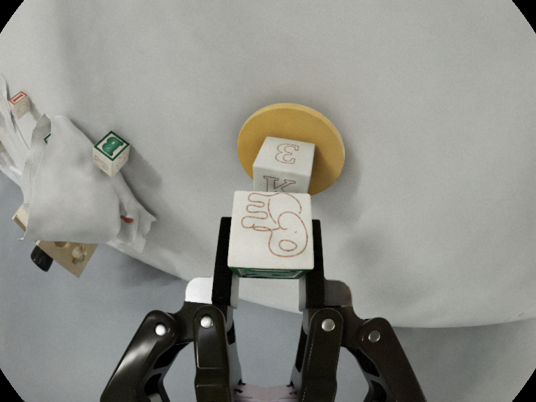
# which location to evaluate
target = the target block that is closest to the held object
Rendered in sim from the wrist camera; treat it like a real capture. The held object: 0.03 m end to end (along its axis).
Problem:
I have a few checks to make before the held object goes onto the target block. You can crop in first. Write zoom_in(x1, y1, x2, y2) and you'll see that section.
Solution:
zoom_in(200, 110, 400, 310)
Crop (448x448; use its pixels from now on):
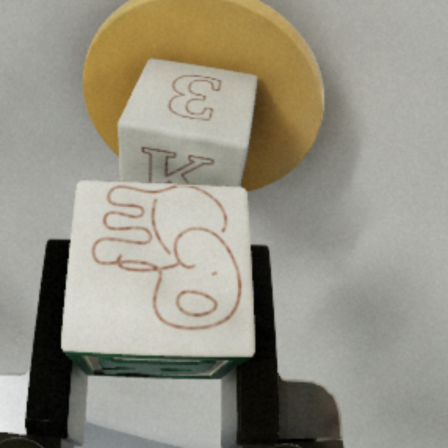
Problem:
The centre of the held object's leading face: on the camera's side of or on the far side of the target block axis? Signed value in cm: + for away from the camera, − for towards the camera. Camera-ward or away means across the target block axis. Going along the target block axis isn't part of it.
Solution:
-0.97
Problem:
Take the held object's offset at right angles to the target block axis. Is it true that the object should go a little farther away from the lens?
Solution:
Yes
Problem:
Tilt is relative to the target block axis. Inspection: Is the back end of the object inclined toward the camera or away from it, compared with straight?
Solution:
The back end is inclined 13° away from the camera.
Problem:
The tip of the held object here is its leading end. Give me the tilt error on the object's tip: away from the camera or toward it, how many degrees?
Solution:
Toward the camera, 13°
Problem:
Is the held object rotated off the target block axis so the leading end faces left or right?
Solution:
left
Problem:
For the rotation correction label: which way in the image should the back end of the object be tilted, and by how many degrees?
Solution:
Left, 14°
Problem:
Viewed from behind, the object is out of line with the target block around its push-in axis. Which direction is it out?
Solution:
Clockwise
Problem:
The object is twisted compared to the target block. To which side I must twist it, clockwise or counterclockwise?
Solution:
Counterclockwise
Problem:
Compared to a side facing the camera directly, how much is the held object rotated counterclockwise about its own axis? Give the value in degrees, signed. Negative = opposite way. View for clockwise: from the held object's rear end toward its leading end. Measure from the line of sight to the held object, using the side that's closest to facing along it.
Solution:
-2
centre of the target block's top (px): [177, 181]
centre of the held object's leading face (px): [158, 217]
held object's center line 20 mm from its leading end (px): [156, 314]
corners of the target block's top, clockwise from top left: [115, 122], [249, 145], [230, 231], [119, 209]
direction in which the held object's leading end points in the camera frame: [0.03, -0.89, 0.46]
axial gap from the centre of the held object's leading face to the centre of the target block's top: 2.05 cm
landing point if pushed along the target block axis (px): [179, 151]
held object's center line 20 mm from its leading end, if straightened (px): [132, 301]
